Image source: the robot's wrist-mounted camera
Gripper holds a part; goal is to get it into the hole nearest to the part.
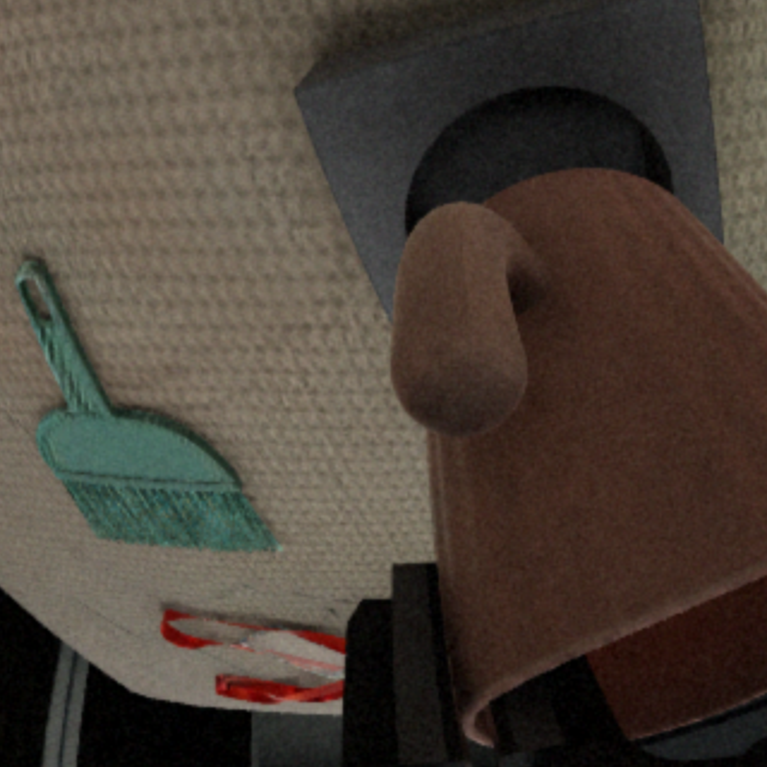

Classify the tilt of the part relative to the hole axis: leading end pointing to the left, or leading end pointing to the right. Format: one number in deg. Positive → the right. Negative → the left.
-1
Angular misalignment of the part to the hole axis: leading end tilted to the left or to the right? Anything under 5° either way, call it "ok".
ok
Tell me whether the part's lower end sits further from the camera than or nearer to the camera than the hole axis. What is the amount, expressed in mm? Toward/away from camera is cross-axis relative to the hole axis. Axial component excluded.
11 mm further
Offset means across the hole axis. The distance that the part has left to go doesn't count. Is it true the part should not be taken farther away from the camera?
Yes
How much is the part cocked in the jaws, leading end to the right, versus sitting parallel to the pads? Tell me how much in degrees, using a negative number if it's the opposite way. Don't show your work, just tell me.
1
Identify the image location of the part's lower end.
(570,300)
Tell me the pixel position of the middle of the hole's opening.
(544,221)
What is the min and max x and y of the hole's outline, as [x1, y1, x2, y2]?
[405, 87, 673, 329]
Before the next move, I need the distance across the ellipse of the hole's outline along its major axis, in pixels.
273
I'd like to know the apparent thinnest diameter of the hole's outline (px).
237
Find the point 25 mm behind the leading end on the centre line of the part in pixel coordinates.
(597,365)
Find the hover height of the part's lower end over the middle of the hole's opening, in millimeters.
24
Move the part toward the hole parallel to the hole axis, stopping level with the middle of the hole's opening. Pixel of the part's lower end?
(552,252)
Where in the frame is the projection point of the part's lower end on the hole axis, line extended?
(561,267)
